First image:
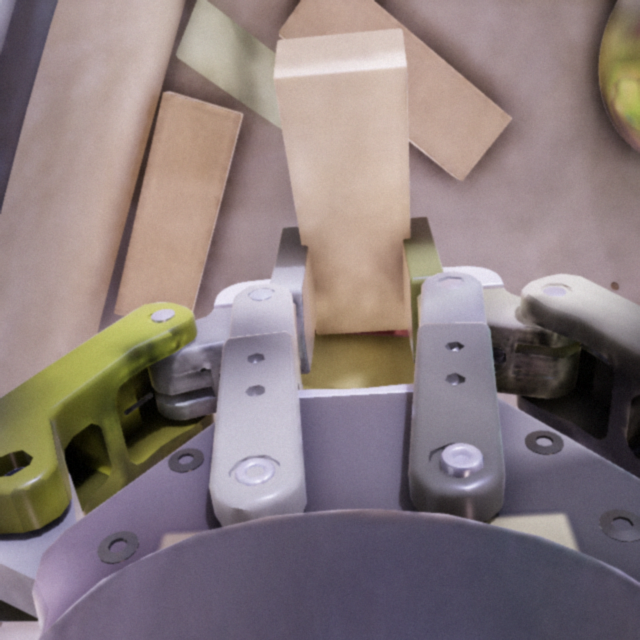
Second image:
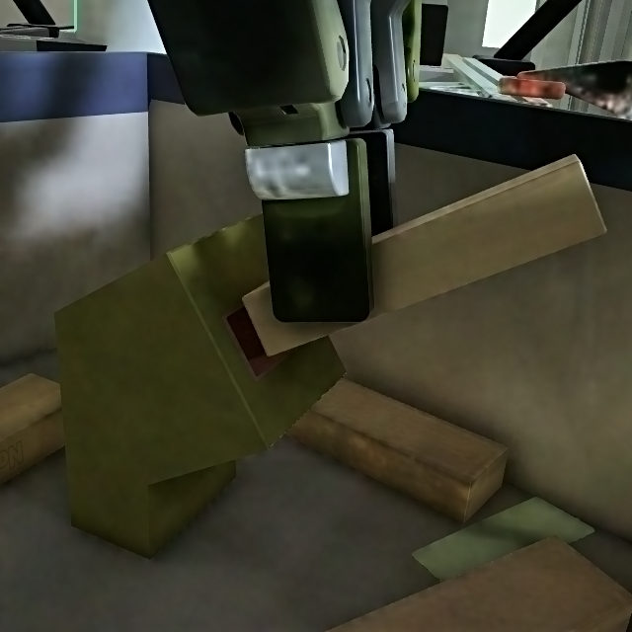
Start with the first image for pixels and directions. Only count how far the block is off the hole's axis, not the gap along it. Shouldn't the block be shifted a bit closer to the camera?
No
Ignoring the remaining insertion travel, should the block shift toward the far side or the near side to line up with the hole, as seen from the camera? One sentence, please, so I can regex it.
It should shift toward the far side.
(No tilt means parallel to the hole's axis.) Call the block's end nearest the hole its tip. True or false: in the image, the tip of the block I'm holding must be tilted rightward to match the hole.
False
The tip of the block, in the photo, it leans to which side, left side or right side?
right
